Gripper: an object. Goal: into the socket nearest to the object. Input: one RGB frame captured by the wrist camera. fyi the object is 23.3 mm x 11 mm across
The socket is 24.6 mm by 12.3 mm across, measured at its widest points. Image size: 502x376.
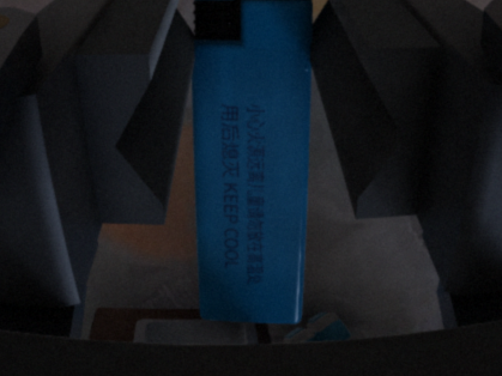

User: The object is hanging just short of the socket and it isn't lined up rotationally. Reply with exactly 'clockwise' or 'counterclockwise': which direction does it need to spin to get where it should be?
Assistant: counterclockwise
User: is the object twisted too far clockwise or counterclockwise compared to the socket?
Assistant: clockwise
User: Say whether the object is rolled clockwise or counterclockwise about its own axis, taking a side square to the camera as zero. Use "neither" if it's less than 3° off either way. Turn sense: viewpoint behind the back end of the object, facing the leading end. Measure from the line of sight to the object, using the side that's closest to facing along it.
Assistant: Clockwise
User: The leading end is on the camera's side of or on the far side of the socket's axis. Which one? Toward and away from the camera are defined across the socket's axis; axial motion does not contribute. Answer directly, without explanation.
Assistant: Camera's side
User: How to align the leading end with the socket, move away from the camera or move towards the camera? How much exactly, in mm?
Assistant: 1 mm away
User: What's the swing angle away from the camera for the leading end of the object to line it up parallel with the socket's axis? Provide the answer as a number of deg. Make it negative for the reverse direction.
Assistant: -3
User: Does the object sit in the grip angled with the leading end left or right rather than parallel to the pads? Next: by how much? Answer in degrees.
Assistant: 1° left
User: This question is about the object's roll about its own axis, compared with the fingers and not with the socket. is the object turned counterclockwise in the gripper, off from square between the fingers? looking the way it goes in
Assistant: no
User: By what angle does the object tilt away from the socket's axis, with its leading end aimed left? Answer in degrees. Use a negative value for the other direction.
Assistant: -1
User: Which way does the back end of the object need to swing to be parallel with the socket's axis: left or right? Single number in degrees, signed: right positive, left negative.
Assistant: 1
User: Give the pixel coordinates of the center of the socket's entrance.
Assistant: (195, 336)
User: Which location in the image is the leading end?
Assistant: (251, 311)
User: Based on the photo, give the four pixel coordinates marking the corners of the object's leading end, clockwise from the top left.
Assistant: (205, 295), (301, 299), (301, 326), (199, 322)
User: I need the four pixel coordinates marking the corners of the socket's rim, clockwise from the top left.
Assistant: (146, 321), (244, 321), (248, 350), (142, 351)
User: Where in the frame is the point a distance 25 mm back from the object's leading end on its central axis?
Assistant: (252, 220)
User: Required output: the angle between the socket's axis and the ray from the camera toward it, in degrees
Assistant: 53
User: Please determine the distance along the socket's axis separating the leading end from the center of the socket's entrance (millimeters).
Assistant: 8
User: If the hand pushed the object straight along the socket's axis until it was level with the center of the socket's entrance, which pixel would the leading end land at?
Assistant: (251, 338)
